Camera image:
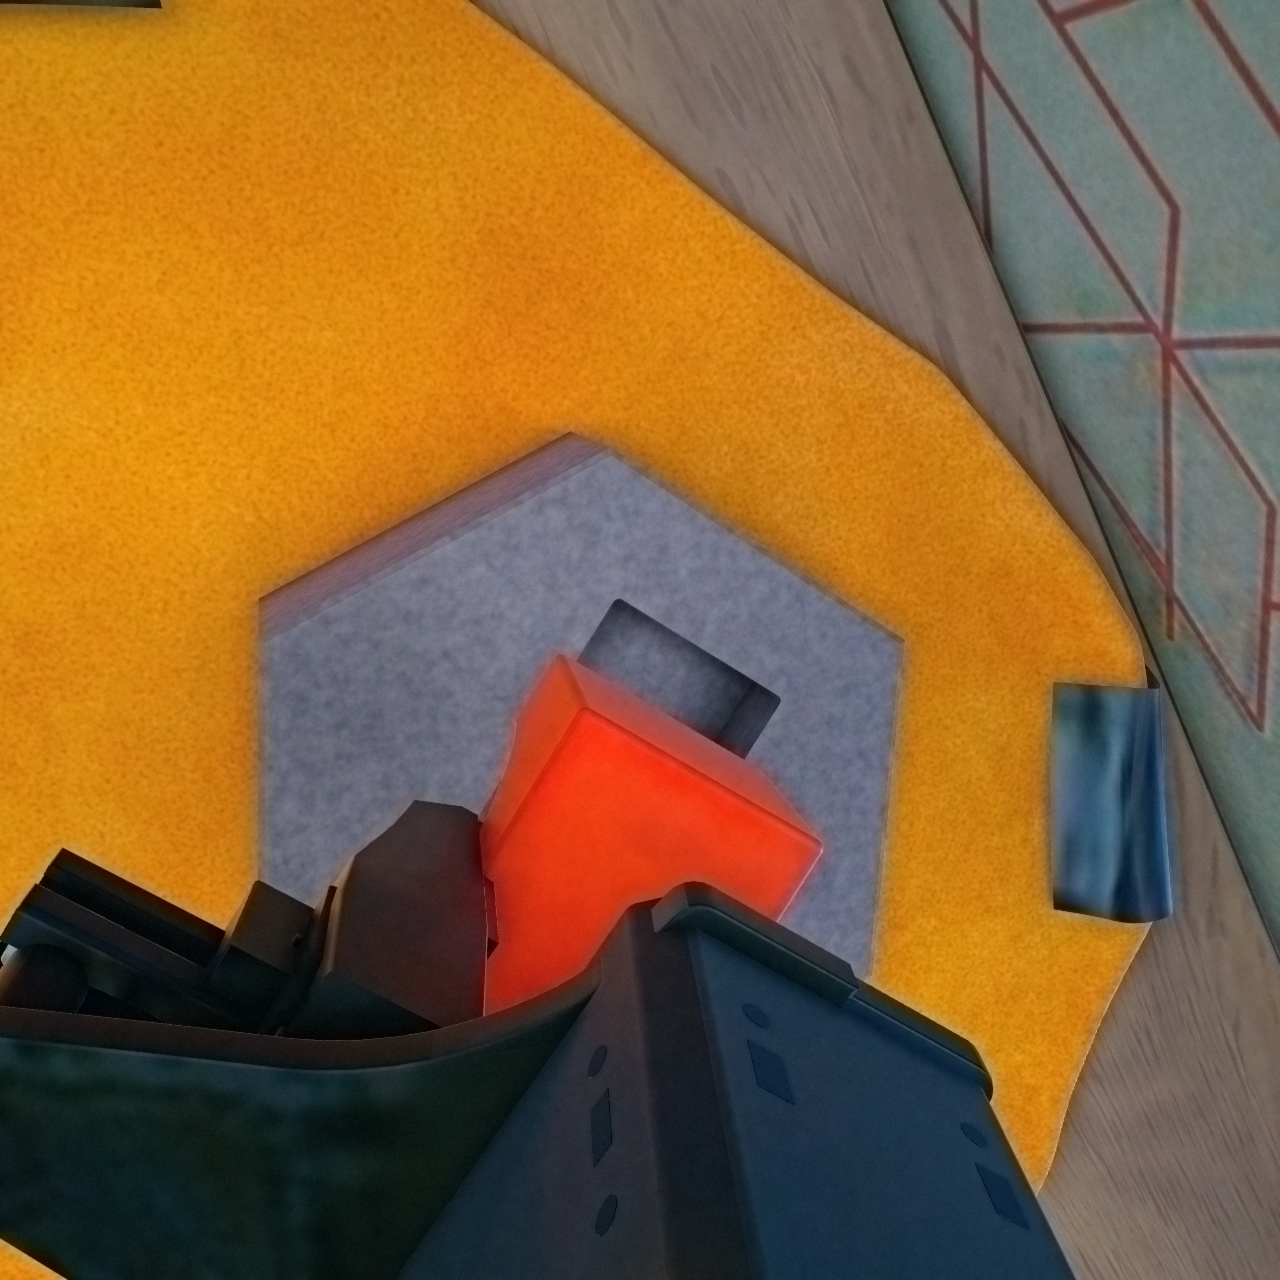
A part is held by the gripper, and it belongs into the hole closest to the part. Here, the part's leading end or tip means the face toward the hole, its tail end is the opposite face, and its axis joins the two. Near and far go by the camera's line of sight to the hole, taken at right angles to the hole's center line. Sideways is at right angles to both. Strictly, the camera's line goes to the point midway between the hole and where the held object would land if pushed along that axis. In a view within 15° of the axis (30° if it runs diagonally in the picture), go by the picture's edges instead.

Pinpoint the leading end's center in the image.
[534, 915]
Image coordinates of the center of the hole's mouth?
[591, 822]
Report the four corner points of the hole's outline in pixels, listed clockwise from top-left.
[616, 596], [783, 698], [568, 1034], [394, 949]
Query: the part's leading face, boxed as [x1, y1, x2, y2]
[304, 649, 763, 1165]
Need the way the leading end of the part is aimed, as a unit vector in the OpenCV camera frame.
[-0.14, -0.18, 0.97]
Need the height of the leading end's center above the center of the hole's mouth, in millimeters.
32
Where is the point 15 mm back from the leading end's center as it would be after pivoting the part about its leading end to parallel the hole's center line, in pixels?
[559, 969]
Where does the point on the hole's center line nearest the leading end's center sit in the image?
[648, 908]
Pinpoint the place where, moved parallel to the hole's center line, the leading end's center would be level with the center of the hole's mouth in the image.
[494, 826]
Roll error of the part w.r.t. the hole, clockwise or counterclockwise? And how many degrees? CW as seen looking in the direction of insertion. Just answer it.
1 deg counterclockwise
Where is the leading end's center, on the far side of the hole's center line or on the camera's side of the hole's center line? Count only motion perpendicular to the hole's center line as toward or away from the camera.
camera's side
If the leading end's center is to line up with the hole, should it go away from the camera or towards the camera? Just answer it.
away
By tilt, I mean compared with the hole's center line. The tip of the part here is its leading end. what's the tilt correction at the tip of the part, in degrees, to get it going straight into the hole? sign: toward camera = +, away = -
+5°
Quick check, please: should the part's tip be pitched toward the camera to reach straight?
Yes
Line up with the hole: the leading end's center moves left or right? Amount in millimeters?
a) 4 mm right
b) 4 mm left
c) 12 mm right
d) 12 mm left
c
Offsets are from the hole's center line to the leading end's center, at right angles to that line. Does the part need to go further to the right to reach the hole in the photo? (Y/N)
Y
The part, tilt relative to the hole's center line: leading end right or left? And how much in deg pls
4 deg right
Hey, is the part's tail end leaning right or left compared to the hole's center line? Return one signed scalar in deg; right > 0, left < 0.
-4
